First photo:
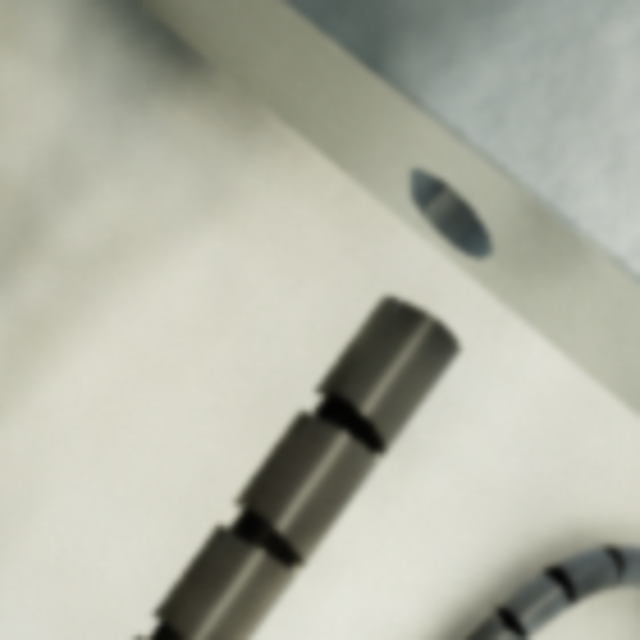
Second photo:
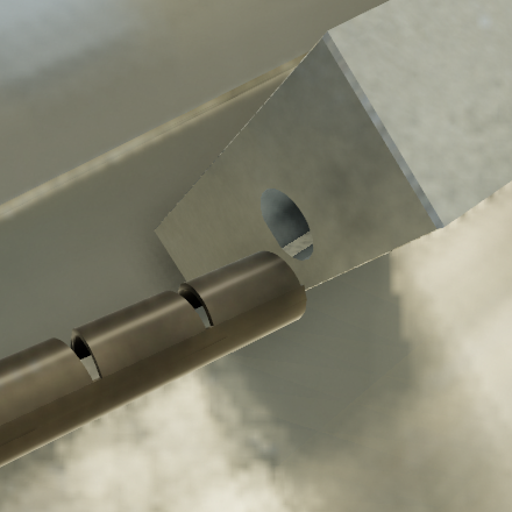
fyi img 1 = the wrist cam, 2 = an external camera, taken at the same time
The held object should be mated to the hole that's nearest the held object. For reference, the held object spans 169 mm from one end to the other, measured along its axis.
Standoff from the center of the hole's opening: 7.3 mm
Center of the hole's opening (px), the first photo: (448, 215)
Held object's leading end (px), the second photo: (281, 284)
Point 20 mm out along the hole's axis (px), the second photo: (174, 293)

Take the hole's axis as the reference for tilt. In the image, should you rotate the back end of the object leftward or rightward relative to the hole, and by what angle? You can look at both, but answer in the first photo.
Leftward, 5.7°

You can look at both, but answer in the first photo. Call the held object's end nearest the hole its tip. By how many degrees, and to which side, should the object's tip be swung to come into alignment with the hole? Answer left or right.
5.7 degrees, right
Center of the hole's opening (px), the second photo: (286, 225)
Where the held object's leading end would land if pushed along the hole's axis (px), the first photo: (472, 266)

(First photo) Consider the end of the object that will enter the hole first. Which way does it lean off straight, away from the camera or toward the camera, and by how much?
Away from the camera, 9.7°
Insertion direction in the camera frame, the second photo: [0.75, -0.51, 0.41]
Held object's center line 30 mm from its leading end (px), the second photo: (86, 372)
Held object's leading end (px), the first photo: (425, 319)
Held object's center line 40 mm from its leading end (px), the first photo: (214, 609)

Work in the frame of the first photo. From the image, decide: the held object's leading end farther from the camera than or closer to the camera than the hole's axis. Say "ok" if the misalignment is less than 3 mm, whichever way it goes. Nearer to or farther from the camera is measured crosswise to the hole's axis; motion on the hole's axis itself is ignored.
Farther
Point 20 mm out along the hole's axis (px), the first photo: (315, 367)
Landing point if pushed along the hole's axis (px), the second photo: (321, 258)
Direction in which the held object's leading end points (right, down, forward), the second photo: [0.75, -0.37, 0.54]

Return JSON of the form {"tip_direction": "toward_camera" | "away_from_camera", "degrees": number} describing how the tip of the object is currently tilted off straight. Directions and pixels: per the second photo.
{"tip_direction": "away_from_camera", "degrees": 8.4}

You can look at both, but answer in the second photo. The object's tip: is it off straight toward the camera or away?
Away, by 8.4°.
